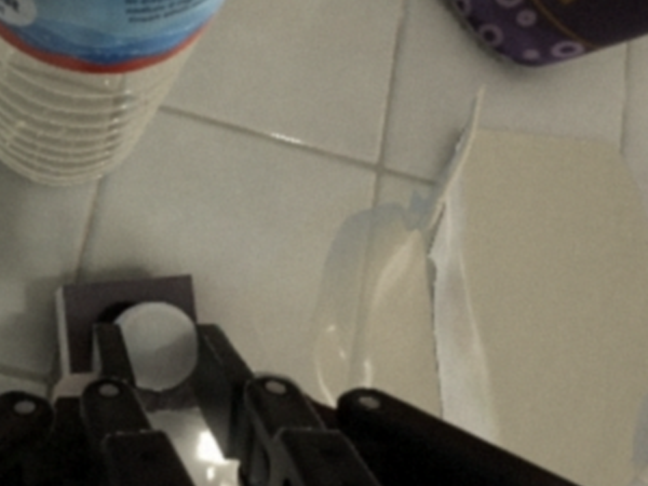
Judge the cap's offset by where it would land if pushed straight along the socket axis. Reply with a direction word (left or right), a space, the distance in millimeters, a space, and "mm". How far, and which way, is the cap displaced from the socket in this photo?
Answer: right 5.0 mm
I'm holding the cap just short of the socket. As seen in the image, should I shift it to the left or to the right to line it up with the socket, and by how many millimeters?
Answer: To the left, 5.0 mm
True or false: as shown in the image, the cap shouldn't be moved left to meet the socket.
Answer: False
